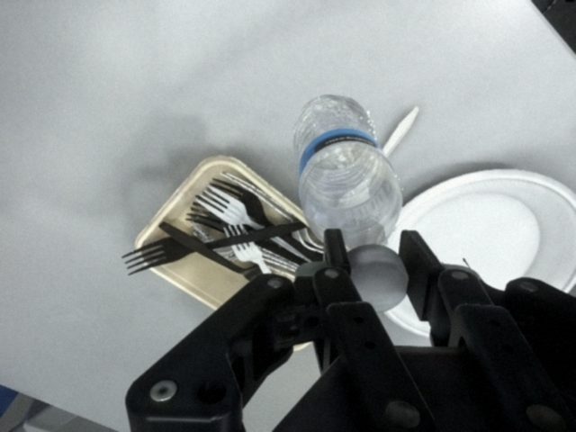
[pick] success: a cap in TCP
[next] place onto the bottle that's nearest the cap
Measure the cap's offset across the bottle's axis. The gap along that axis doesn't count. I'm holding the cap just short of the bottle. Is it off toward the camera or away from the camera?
It's off toward the camera.

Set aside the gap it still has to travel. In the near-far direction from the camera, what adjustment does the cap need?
Move it farther from the camera.

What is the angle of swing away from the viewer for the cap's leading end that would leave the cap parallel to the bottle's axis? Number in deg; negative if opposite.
1
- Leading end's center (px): (368, 270)
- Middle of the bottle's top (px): (363, 247)
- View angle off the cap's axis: 41°
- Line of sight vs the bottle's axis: 36°
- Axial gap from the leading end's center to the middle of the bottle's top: 25.7 mm
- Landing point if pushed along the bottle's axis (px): (359, 238)
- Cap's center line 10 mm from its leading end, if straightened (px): (372, 285)
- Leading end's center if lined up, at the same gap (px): (373, 280)
